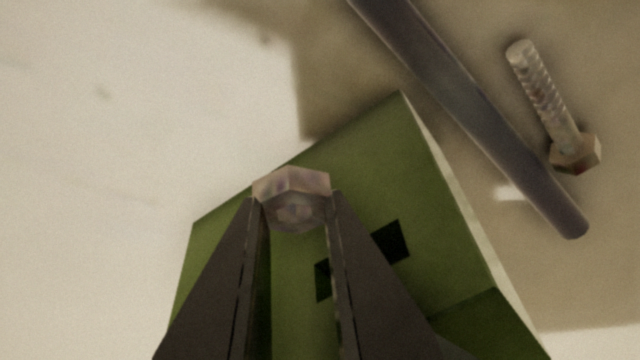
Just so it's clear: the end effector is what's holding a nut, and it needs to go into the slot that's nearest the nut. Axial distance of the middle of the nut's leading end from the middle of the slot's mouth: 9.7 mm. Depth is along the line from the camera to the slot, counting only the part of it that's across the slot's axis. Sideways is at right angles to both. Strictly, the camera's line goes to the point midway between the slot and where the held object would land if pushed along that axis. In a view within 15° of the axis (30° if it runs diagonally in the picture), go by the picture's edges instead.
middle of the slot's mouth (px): (357, 260)
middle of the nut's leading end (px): (315, 215)
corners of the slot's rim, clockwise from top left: (313, 264), (398, 218), (409, 255), (316, 303)
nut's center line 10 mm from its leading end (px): (273, 187)
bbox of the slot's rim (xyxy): [313, 218, 409, 303]
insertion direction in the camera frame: [0.58, 0.63, 0.51]
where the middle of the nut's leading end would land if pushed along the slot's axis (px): (350, 251)

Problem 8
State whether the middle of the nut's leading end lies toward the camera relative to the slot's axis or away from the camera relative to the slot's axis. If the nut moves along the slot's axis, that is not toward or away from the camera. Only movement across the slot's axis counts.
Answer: away

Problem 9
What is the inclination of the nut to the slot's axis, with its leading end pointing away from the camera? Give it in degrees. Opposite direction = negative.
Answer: 14

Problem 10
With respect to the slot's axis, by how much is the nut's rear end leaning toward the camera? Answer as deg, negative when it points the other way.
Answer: 14

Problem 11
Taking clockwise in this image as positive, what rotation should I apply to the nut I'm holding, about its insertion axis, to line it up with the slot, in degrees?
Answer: -10°

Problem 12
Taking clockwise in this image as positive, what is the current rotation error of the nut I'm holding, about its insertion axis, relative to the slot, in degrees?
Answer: +10°
